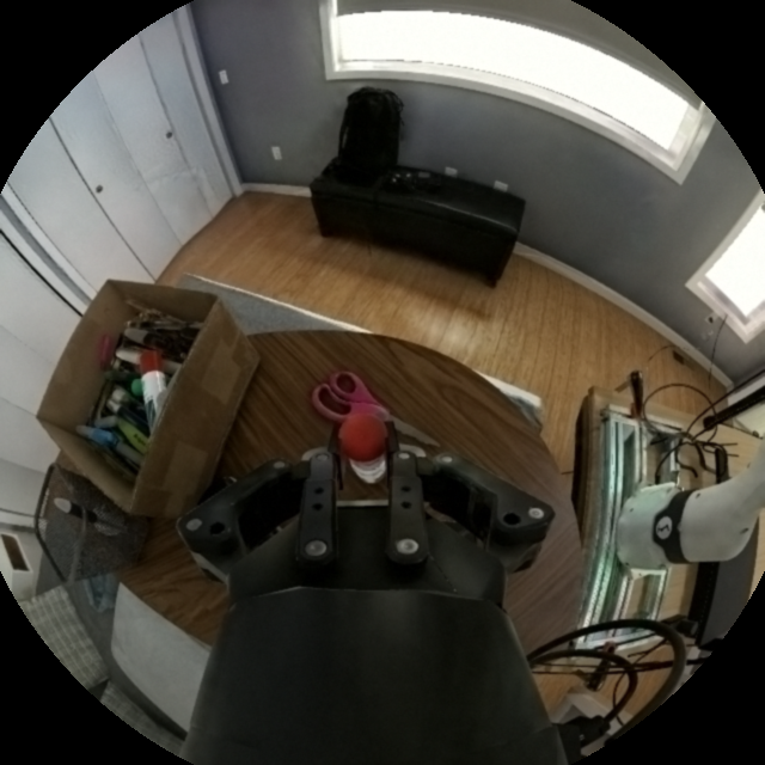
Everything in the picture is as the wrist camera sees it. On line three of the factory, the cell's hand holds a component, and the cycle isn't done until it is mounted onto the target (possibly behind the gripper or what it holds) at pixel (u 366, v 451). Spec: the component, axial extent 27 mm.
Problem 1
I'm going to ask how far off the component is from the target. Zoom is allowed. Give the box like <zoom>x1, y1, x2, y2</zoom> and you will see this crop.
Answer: <zoom>310, 390, 430, 510</zoom>
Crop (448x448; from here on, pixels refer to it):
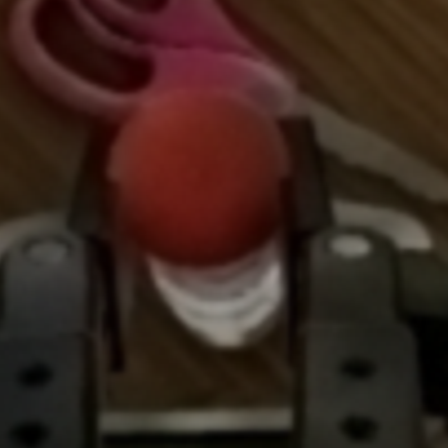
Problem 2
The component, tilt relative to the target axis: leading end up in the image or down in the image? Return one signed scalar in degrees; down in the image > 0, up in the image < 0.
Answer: -6
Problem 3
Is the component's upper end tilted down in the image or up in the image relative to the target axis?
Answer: Down
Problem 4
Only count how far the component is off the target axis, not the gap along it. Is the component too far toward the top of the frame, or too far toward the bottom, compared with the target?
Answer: Too far toward the top
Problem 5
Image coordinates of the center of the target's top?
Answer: x=212, y=230
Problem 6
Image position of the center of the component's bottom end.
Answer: x=205, y=195
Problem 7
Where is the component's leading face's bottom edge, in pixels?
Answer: x=204, y=276
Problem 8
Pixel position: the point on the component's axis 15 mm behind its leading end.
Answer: x=202, y=185
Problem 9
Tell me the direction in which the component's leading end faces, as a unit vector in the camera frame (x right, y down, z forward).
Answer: [-0.03, 0.31, 0.95]
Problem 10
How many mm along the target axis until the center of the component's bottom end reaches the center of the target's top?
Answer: Can't tell exactly from nearly end-on: about 0 to 10 mm. A look from the side would settle it.
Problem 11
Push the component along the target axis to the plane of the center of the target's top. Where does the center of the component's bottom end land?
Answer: x=206, y=203
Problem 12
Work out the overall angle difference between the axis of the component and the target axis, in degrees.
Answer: 6
